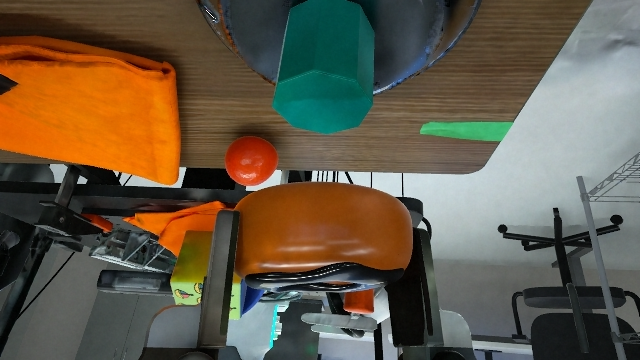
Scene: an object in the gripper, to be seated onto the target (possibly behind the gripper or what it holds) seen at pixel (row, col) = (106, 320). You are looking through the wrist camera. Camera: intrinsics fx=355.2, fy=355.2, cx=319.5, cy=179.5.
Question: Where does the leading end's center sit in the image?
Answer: (321, 205)

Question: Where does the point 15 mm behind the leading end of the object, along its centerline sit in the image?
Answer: (320, 247)

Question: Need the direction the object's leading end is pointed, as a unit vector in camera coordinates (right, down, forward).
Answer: [0.02, -0.93, 0.37]

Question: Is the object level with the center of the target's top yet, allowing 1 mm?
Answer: no

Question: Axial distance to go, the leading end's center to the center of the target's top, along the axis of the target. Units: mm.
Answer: 40 mm

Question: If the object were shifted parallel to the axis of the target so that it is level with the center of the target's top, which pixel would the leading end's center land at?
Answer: (329, 113)

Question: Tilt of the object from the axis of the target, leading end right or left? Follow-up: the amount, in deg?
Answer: 4 degrees left

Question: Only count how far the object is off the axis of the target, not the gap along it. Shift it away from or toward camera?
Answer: Toward

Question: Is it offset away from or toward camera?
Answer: Away

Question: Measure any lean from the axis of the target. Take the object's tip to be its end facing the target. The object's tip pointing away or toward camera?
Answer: toward
